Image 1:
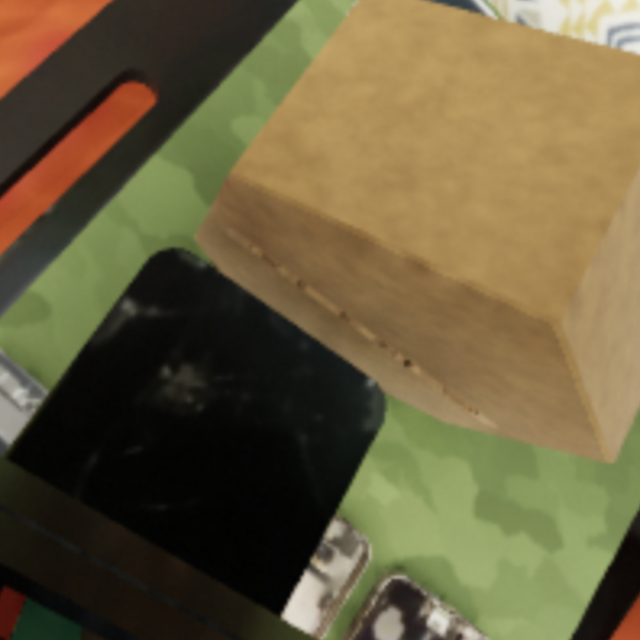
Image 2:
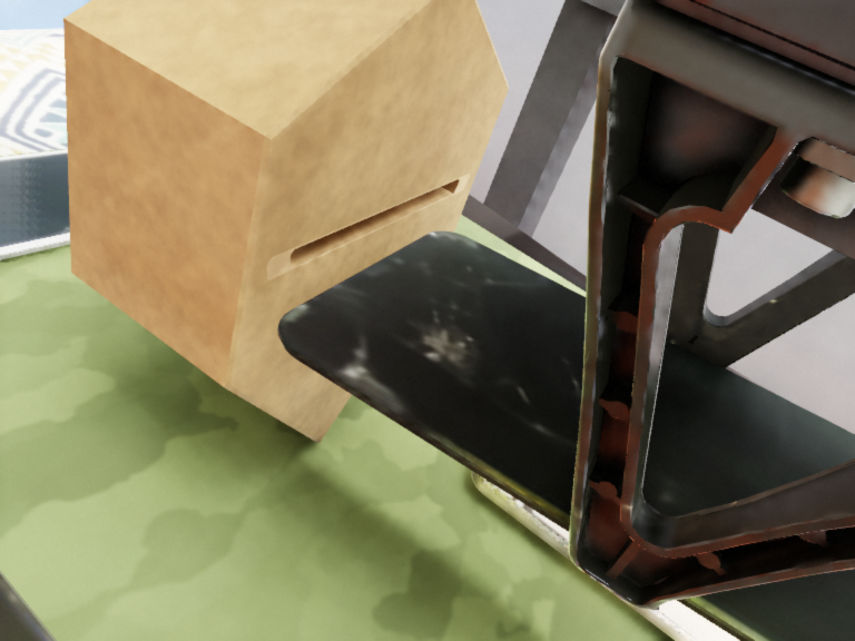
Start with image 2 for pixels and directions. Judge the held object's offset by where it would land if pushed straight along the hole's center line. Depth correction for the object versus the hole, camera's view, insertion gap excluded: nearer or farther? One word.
farther
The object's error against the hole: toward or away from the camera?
Toward
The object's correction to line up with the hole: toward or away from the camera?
Away
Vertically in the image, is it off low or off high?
Low
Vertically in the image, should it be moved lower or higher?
Higher
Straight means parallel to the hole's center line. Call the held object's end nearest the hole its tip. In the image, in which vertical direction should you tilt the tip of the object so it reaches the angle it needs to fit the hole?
Up
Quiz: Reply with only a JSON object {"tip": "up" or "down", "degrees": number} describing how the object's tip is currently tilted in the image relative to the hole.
{"tip": "down", "degrees": 3}
